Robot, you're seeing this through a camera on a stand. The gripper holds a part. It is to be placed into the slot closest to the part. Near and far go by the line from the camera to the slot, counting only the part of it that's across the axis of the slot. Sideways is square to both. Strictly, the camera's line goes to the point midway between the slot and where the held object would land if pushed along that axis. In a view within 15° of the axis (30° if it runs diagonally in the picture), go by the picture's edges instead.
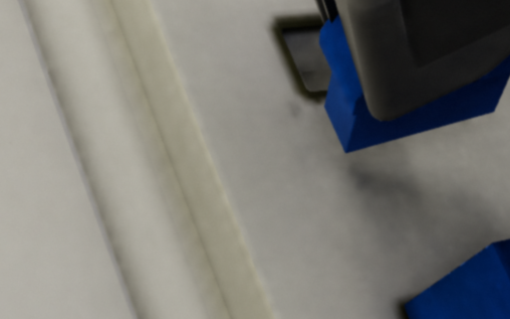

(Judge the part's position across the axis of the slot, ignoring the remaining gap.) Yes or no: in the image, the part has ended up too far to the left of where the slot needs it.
No

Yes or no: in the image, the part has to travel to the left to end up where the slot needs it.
Yes

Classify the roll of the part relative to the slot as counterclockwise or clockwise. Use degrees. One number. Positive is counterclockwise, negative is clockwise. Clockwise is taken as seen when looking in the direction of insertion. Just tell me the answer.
-3

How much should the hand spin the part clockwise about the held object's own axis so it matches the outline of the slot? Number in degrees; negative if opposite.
-3

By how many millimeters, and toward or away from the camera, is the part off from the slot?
9.9 mm toward the camera.

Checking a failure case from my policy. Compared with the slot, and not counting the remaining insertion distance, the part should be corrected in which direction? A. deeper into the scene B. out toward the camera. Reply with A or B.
A

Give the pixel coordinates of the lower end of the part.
[409, 109]

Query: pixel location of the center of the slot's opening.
[362, 52]

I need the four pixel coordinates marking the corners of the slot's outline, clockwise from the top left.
[280, 28], [411, 17], [440, 76], [308, 91]

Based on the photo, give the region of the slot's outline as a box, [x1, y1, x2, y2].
[280, 17, 440, 91]

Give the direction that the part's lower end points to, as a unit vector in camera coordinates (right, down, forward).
[-0.04, 0.53, 0.85]

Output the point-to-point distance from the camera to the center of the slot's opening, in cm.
14.7 cm

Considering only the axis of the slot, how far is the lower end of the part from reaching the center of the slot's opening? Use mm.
7.9 mm

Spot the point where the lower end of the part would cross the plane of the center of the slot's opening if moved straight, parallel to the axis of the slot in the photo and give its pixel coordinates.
[371, 145]
